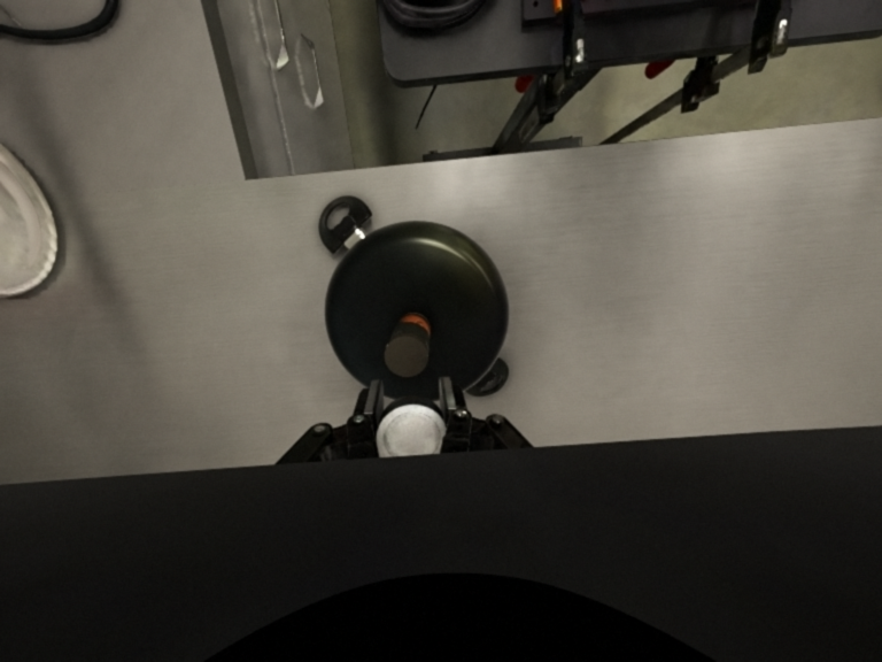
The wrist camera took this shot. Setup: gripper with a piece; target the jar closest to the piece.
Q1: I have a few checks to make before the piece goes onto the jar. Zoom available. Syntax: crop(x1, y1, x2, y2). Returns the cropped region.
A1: crop(360, 300, 530, 470)
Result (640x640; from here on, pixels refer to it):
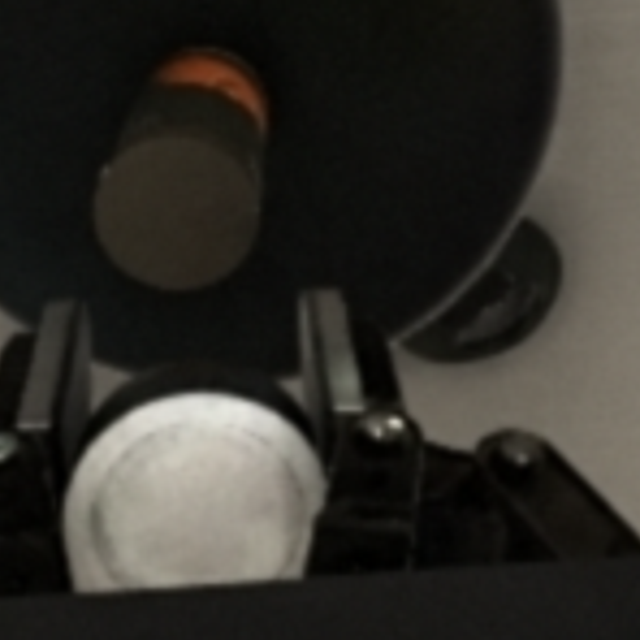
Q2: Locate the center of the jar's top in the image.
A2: (176, 215)
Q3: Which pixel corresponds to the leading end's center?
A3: (198, 476)
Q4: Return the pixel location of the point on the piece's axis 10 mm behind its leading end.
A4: (198, 510)
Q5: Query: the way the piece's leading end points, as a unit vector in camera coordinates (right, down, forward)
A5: [-0.09, -0.21, 0.97]
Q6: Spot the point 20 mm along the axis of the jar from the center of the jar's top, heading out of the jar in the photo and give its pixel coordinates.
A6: (168, 248)
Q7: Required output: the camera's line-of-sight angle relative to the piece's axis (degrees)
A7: 30
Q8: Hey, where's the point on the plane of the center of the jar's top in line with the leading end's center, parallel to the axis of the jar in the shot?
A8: (229, 231)
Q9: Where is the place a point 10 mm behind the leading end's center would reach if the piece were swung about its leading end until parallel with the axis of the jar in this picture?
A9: (193, 515)
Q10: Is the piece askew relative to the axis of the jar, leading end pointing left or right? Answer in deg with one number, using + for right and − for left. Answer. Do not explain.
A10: -3
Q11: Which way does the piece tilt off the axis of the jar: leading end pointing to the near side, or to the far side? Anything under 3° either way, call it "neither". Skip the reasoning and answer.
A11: Far side
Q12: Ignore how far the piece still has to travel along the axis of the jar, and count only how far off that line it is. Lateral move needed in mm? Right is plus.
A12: -13 mm
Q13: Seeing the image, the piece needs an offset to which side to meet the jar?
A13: The left
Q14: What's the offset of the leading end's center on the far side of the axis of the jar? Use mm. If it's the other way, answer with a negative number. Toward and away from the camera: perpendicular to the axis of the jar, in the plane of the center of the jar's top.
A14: 2
